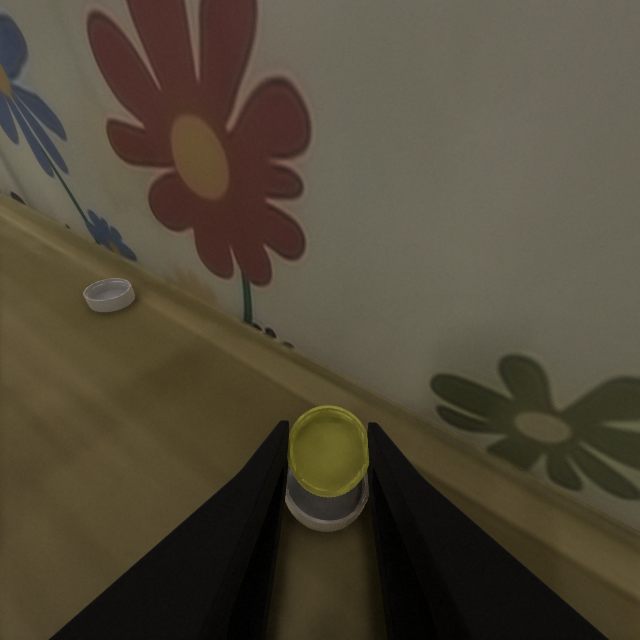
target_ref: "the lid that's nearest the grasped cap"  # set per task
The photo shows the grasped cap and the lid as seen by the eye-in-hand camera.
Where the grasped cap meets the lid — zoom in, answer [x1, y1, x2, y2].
[220, 390, 450, 620]
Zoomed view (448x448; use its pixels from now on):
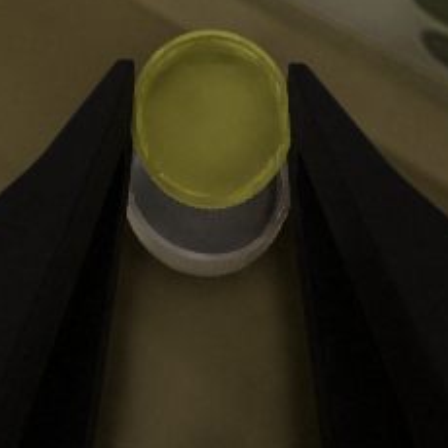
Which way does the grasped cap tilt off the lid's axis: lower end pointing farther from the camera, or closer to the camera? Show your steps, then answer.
If it were straight, the grasped cap would be seen about 27° from end-on
It's seen about 11° from end-on
Its back end leans 27 - 11 = 16° closer to the camera, so its lower end points farther from the camera
So: farther
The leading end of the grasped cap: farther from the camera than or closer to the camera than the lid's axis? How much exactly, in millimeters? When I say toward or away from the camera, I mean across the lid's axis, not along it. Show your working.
Lower end at (210, 122), lid at (208, 158)
Gap along the axis ≈ 23.7 mm
Pushed straight in, it lands at (200, 174)
Its miss has a component of 17.1 px closer to the camera
Scale that way ≈ 4.58 px/mm
Offset = 17.1 / 4.58 = 3.7 mm
So: 3.7 mm closer
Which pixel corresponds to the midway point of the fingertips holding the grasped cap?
(210, 86)
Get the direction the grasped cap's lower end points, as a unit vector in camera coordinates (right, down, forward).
[0.00, 0.58, 0.82]
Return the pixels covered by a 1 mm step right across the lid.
4.4
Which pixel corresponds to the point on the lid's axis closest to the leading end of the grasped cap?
(219, 106)
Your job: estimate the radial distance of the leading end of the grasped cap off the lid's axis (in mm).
3.9
